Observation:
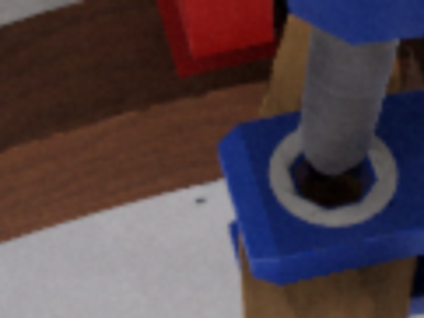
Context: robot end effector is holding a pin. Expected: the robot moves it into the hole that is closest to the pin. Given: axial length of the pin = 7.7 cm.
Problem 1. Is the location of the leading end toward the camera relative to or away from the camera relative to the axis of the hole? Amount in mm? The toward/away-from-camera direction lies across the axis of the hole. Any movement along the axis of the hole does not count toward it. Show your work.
Leading end at (330,159), hole at (332,172)
Gap along the axis ≈ 1.8 mm
Pushed straight in, it lands at (330,167)
Its miss has a component of 4.6 px away from the camera
Scale that way ≈ 6.94 px/mm
Offset = 4.6 / 6.94 = 0.7 mm
Answer: 0.7 mm away
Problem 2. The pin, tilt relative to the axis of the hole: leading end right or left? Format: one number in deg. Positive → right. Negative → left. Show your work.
Leading end at (330,159)
20 mm back along its center line: (348,67)
If it were straight, that would be at (342,57)
The difference has a component of 7.0 px right
At about 10.47 px/mm, that's 7.0 / 10.47 = 0.7 mm
Its tail end leans asin(0.7 / 20) = 2° that way, so its leading end points left
Answer: -2
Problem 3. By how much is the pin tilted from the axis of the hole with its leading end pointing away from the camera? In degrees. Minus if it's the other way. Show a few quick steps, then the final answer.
If it were straight, the pin would be seen about 32° from end-on
It's seen about 29° from end-on
Its tail end leans 32 - 29 = 3° toward the camera, so its leading end points away from the camera
Answer: 3
